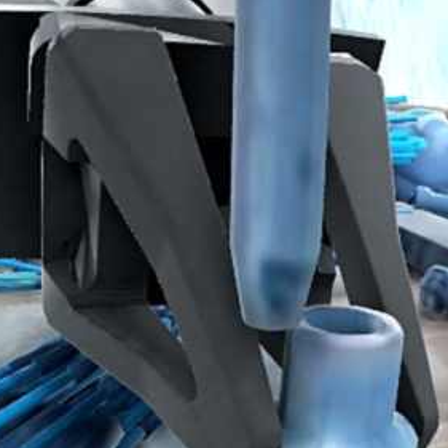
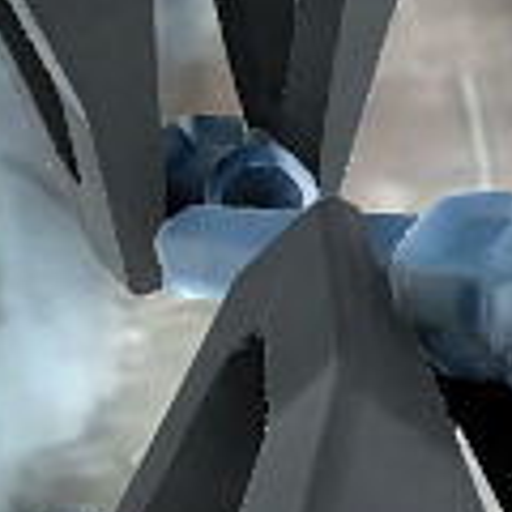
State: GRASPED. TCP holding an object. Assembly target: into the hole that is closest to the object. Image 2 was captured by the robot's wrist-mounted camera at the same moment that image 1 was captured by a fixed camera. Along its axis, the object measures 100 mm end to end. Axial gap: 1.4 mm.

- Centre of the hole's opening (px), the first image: [345, 321]
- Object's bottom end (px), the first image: [271, 320]
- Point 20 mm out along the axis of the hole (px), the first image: [356, 162]
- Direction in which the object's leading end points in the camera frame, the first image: [-0.03, 0.98, 0.18]
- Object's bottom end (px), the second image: [183, 245]
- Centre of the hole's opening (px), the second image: [261, 208]
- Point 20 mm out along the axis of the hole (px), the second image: [329, 208]
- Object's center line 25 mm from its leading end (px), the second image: [261, 254]
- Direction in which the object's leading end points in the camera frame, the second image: [-0.33, 0.02, 0.94]
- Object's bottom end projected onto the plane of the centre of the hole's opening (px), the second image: [179, 245]
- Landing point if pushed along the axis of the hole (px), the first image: [270, 331]

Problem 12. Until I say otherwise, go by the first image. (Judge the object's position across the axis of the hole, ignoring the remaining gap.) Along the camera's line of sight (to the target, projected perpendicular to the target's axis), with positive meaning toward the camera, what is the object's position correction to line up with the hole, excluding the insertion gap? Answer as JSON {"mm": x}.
{"mm": -6}

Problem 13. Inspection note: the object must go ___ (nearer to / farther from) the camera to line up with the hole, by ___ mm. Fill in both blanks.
Farther from, 6 mm

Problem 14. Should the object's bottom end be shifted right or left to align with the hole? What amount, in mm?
Right, 9 mm

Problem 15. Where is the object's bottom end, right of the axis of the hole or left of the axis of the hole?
Left
